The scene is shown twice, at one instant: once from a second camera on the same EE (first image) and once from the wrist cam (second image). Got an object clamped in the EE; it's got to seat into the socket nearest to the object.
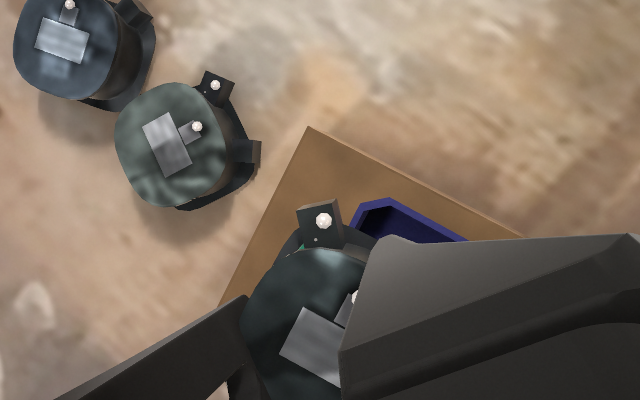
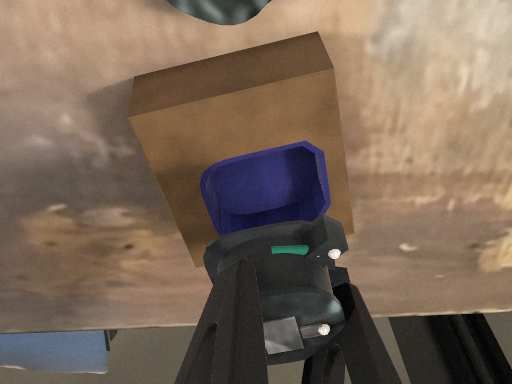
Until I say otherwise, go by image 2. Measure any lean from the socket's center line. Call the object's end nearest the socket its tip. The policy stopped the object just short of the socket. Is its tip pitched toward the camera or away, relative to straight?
Its tip is pitched toward the camera.
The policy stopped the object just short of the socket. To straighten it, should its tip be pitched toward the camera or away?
Its tip should be pitched away from the camera.
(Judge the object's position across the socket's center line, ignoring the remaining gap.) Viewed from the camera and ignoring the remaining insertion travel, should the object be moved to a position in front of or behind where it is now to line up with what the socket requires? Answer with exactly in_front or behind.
behind
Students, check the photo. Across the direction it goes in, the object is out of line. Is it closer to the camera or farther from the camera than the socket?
Closer
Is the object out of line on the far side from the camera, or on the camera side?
On the camera side, 8 mm.
